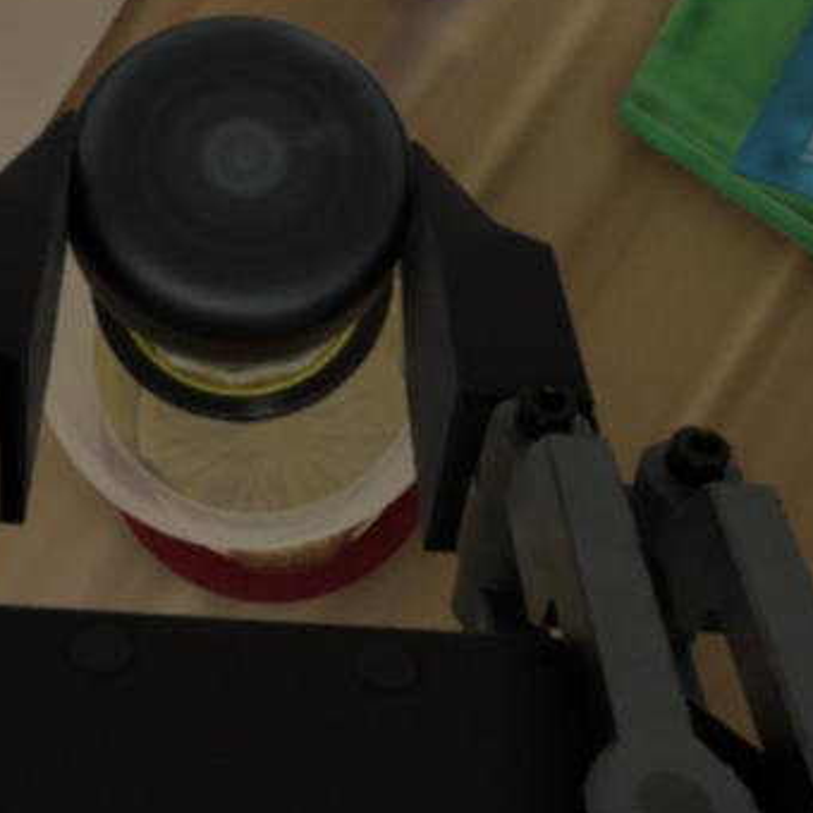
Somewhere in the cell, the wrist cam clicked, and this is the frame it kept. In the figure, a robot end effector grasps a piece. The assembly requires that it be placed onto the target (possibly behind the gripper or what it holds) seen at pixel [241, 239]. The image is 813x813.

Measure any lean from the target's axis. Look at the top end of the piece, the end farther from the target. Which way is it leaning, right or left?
Right
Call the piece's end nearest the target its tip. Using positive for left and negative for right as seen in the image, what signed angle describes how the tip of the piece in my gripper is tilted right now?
6°
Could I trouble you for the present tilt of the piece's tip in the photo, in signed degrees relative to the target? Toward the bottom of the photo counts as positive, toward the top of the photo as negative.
+9°
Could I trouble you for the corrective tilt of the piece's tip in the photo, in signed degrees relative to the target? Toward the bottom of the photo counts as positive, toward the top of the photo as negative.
-9°
